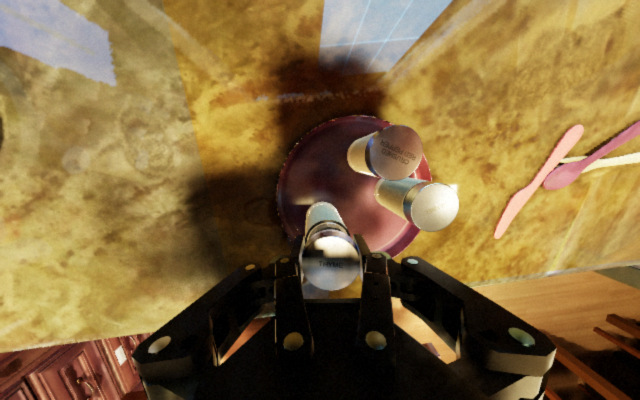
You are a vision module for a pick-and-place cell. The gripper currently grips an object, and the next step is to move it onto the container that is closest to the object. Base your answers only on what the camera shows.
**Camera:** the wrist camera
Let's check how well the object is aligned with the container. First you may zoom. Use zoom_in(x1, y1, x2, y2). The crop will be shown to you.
zoom_in(290, 210, 390, 310)
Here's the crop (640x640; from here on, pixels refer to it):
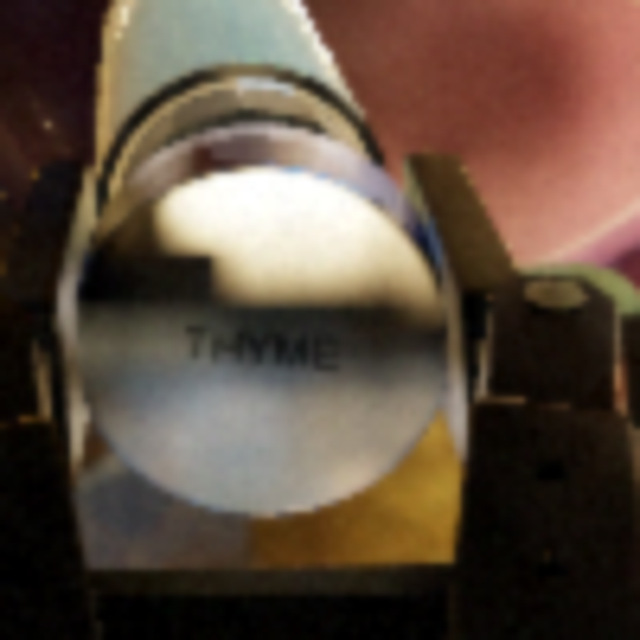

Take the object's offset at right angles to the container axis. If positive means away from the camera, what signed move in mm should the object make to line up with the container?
+1.7 mm

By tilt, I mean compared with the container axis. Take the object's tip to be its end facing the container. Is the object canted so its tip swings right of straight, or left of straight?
Right
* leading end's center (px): (258, 292)
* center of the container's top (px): (249, 237)
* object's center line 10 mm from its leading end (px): (260, 335)
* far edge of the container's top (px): (277, 358)
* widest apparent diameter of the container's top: 273 px
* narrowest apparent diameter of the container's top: 248 px
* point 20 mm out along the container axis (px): (267, 312)
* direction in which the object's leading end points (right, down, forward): [0.03, -0.19, 0.98]
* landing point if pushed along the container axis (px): (243, 227)
